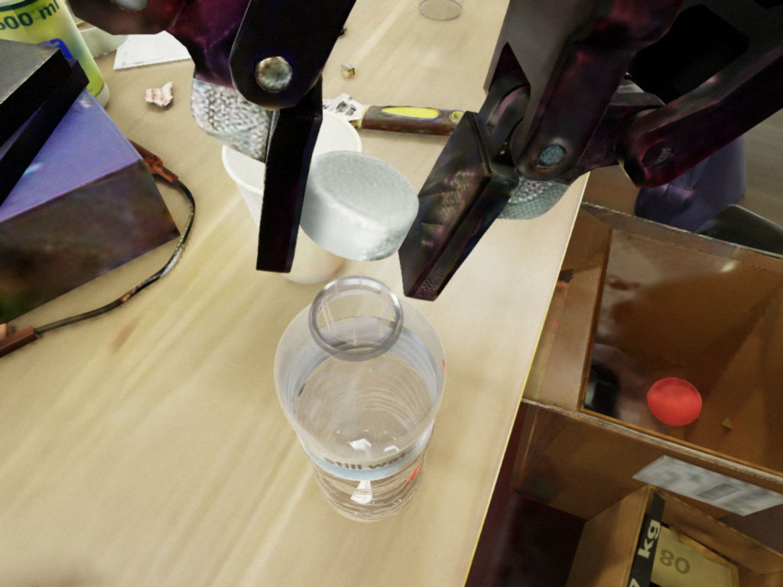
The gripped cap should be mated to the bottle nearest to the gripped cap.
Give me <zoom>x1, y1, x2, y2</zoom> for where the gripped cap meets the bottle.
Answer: <zoom>260, 110, 520, 370</zoom>
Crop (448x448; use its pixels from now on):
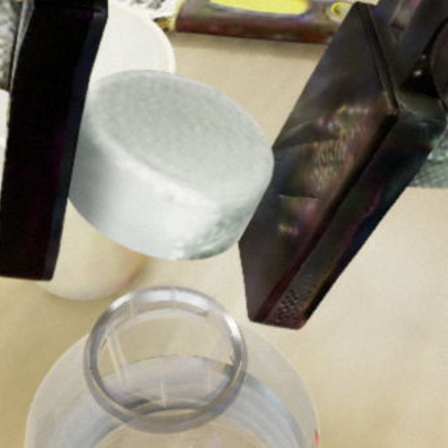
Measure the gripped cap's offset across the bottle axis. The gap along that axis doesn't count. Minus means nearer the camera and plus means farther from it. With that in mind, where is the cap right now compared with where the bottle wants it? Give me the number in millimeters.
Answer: -1.8 mm
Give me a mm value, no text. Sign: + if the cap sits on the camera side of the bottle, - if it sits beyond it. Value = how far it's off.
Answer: 1.8
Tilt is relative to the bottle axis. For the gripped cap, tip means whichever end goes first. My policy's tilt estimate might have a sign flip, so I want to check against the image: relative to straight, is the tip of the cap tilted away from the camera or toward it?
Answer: The tip is tilted toward the camera.
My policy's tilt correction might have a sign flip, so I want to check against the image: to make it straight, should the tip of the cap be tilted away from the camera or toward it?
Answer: The tip should be tilted away from the camera.
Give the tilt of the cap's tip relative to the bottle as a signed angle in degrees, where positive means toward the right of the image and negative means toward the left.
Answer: -18°
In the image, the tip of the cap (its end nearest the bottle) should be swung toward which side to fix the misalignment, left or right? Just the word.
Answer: right
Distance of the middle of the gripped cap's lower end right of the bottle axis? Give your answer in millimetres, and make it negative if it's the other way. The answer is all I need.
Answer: -0.4
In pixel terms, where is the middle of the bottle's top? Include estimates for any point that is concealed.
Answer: (167, 329)
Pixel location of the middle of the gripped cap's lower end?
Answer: (156, 190)
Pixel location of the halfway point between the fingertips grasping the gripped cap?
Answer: (146, 254)
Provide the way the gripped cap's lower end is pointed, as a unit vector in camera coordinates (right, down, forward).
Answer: [-0.32, 0.66, 0.68]
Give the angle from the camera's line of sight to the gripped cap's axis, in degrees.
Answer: 53
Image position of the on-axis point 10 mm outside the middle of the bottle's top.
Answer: (165, 295)
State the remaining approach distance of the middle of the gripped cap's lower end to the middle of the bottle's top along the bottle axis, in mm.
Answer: 36.6 mm
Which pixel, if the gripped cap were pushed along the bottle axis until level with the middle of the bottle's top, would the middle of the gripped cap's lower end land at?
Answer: (165, 338)
